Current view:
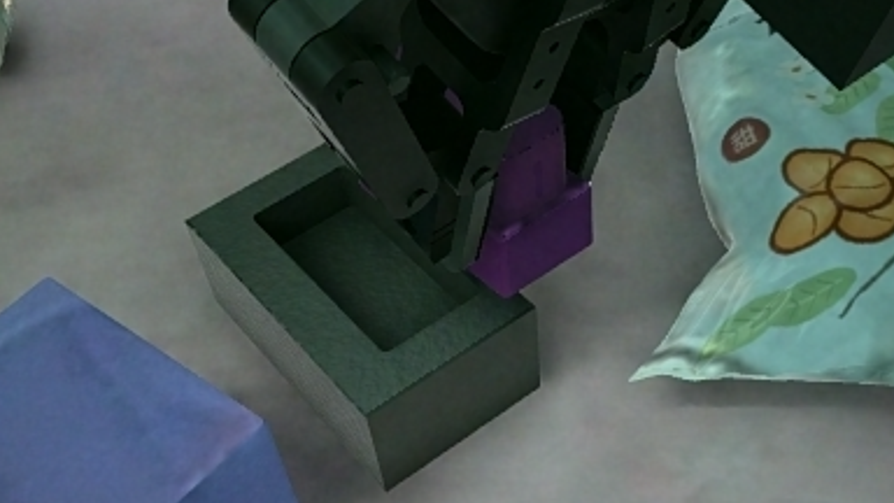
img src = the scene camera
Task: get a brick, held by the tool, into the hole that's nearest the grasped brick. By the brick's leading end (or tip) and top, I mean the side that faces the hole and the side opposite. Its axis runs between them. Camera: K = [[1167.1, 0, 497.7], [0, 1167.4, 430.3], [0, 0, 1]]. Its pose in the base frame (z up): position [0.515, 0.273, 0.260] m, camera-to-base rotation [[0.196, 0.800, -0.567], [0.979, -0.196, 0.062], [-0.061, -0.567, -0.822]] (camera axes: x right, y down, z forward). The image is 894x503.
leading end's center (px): [472, 212]
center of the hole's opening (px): [362, 252]
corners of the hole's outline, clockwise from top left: [250, 216], [343, 163], [482, 291], [384, 354]
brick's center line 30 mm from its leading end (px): [460, 116]
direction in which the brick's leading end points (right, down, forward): [0.08, 0.64, 0.77]
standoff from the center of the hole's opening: 6 mm
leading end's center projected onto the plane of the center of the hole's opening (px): [474, 229]
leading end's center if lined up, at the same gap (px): [359, 236]
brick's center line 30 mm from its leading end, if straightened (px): [463, 123]

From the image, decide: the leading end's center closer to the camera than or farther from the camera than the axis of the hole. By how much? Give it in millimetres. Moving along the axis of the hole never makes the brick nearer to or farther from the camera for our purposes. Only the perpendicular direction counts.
farther, 2 mm

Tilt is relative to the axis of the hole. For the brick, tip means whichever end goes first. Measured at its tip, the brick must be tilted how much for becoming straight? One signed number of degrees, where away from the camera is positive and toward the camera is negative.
+5°

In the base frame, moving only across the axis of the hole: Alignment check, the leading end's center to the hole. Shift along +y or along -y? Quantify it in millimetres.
-y, 30 mm

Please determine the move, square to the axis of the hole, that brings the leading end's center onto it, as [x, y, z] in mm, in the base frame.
[0.7, -30.5, 0.0]

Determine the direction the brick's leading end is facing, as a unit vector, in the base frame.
[0.09, 0.00, -1.00]

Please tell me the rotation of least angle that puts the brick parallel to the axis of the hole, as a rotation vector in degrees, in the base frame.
[0, 5, 0]

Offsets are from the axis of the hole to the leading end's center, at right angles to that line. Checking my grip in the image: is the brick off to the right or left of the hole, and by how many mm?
Right, 30 mm

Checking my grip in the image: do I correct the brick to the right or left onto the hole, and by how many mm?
Left, 30 mm
